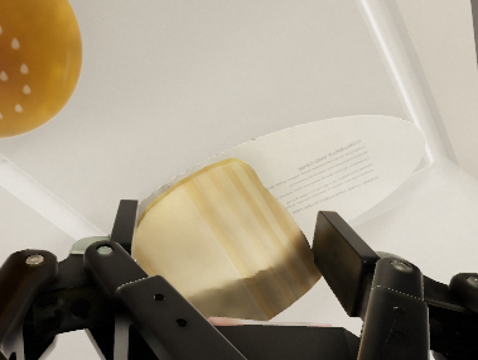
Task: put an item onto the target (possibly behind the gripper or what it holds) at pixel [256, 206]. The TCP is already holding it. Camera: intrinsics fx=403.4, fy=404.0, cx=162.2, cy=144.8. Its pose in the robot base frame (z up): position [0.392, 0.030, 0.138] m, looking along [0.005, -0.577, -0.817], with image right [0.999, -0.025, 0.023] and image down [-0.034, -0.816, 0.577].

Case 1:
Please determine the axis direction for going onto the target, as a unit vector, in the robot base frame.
[0.00, 0.00, -1.00]

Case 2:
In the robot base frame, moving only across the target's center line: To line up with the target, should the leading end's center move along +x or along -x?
+x

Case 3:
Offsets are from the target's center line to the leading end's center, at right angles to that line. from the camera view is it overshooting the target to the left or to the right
to the left

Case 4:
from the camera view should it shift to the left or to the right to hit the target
to the right

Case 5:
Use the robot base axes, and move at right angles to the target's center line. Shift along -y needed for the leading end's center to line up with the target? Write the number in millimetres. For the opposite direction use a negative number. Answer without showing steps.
-4

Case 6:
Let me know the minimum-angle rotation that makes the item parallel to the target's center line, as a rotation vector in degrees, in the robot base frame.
[26, 0, 0]

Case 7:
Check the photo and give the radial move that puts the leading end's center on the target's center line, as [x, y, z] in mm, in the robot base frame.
[18.3, 4.0, 0.0]

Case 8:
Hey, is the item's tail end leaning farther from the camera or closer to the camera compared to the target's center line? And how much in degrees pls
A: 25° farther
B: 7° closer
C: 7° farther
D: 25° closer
D
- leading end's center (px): (221, 248)
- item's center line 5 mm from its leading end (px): (223, 253)
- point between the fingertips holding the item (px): (222, 218)
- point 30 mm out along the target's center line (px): (272, 260)
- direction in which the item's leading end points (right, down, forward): [-0.01, -0.17, 0.99]
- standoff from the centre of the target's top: 19 mm
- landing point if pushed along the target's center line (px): (215, 214)
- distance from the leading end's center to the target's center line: 19 mm
